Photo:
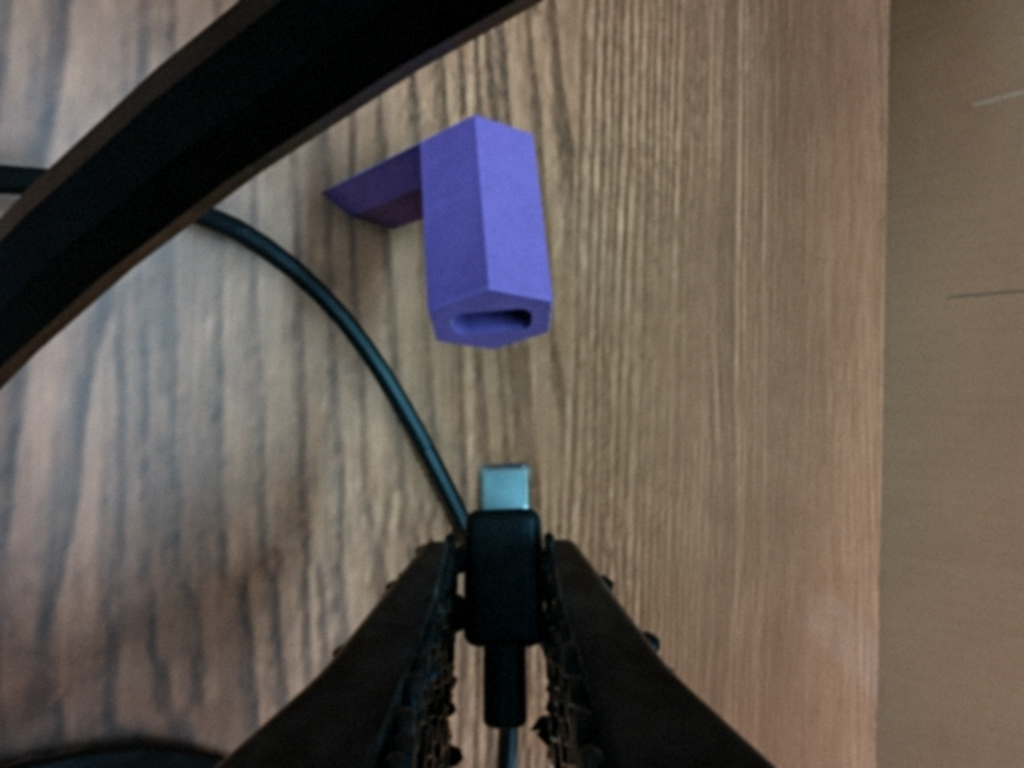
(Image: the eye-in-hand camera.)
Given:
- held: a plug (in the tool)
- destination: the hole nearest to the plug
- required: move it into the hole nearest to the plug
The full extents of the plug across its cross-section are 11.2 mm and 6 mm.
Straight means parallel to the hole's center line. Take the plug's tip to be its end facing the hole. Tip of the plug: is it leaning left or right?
Right.

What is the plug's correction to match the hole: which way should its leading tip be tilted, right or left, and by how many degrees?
Left, 4 degrees

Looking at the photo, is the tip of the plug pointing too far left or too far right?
It's pointing too far right.
